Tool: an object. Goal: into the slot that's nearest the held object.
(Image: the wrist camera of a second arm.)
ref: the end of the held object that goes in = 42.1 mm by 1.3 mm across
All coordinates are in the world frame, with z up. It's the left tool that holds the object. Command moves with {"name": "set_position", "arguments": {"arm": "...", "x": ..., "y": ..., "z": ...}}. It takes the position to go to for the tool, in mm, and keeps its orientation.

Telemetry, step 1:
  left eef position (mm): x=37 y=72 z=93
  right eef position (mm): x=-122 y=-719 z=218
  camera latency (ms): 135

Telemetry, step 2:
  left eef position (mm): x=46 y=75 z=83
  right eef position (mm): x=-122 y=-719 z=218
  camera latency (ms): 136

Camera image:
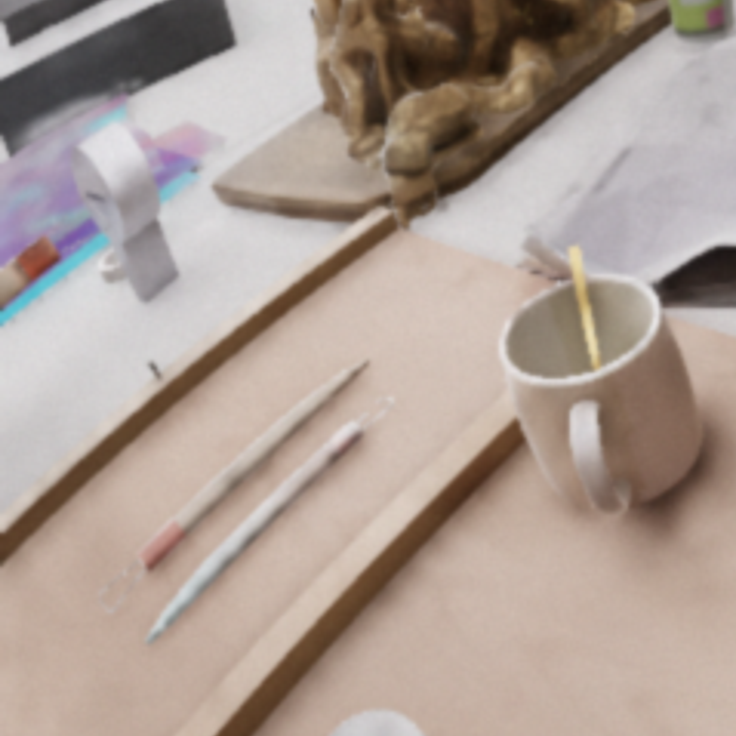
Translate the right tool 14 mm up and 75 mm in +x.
{"name": "set_position", "arguments": {"arm": "right", "x": -47, "y": -719, "z": 232}}

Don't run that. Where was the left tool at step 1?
x=37 y=72 z=93

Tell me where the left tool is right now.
x=46 y=75 z=83
